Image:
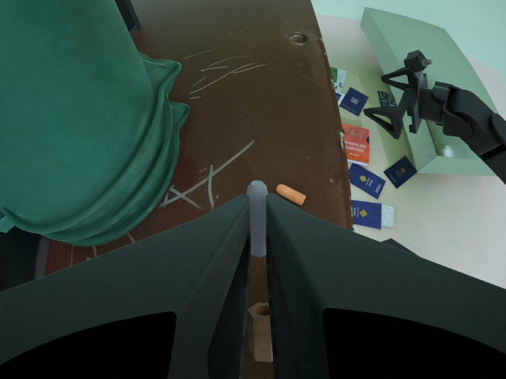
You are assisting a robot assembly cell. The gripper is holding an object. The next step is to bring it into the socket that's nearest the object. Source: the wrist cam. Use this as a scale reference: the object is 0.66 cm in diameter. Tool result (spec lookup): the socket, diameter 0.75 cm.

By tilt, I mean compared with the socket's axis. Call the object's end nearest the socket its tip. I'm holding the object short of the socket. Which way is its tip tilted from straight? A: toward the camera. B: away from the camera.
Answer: B
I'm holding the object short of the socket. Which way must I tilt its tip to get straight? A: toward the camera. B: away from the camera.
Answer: A
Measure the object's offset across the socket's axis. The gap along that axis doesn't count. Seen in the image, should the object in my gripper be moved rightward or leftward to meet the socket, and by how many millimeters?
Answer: Rightward, 1.6 mm
